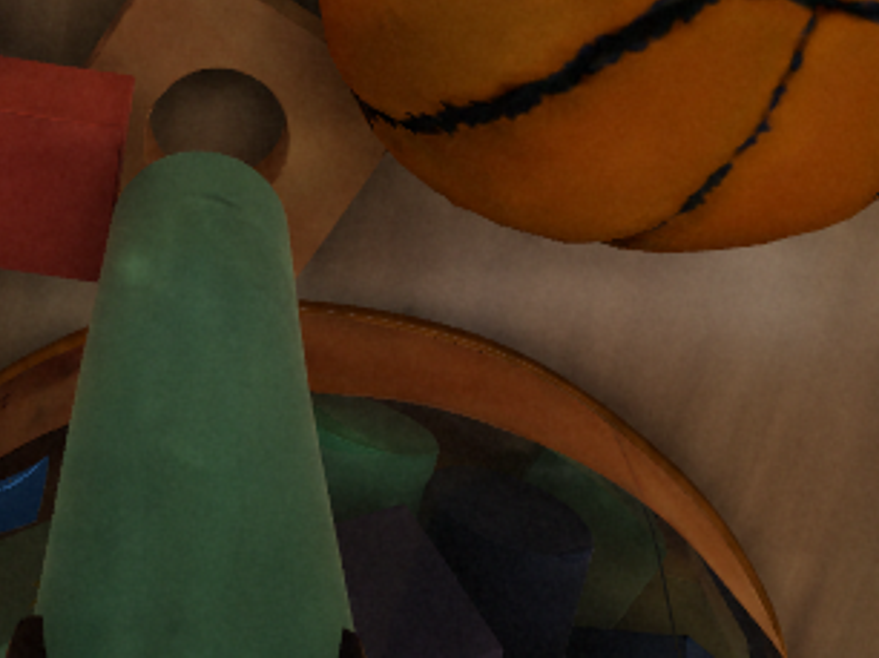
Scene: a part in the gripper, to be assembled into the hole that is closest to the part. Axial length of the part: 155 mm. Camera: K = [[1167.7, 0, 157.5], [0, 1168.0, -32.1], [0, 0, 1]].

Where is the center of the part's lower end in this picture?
(199, 232)
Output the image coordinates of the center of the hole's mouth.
(215, 140)
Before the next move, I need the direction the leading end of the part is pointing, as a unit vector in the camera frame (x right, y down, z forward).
[0.04, -0.22, 0.97]
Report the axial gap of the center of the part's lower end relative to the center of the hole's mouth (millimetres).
56
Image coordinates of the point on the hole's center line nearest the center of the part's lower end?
(211, 242)
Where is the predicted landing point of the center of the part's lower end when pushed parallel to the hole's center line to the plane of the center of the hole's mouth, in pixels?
(204, 131)
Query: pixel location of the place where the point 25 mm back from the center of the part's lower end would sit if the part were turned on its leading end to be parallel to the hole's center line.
(195, 292)
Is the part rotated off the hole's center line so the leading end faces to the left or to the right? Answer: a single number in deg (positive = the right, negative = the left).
-1.0
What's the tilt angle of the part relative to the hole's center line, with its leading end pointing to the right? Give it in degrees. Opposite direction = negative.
-1.0
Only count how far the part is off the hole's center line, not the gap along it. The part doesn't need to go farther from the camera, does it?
Yes, it does.
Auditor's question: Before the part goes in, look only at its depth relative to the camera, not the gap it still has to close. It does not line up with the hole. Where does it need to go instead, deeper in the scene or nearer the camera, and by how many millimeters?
Deeper in the scene, 2 mm
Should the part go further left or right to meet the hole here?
right
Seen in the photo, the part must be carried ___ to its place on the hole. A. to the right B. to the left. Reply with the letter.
A
